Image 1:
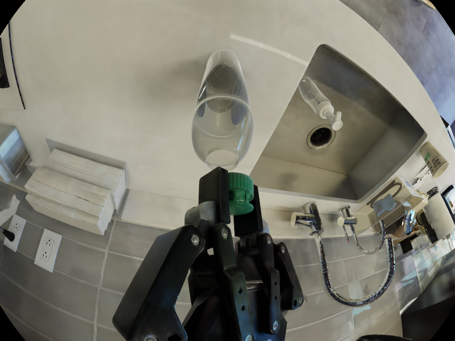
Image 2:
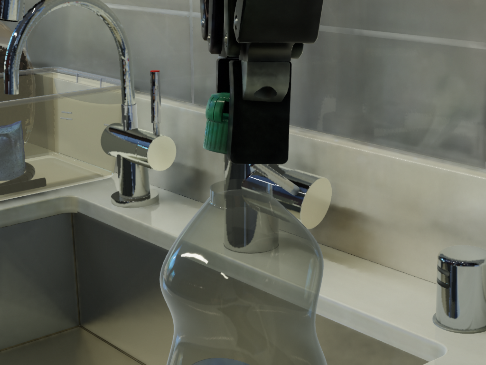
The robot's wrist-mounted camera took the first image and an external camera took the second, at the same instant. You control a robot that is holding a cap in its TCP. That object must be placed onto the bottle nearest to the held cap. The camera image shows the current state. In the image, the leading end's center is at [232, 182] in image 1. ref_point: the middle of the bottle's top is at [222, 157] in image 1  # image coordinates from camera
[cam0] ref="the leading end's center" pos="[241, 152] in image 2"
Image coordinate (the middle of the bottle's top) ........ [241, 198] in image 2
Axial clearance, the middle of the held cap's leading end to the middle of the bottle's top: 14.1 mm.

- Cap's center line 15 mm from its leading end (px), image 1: [232, 201]
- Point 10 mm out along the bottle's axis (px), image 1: [222, 167]
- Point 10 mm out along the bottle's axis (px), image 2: [240, 171]
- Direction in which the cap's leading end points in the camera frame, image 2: [-0.13, 0.98, 0.13]
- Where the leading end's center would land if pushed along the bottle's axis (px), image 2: [242, 188]
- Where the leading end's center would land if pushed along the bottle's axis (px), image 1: [231, 167]
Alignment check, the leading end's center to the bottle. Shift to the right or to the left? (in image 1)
Left
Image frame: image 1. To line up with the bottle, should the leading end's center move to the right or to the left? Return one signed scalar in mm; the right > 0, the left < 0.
-7
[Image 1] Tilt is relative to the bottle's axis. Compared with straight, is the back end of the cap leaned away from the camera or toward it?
Away from the camera
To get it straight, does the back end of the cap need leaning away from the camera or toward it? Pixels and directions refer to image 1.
Toward the camera
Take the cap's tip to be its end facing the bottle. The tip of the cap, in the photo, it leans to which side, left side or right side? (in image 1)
right
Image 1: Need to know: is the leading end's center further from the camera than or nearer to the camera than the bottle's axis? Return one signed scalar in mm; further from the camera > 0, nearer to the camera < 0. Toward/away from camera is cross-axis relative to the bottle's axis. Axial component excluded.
11
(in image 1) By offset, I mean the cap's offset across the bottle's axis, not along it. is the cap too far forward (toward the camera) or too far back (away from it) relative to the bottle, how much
too far back, 11 mm
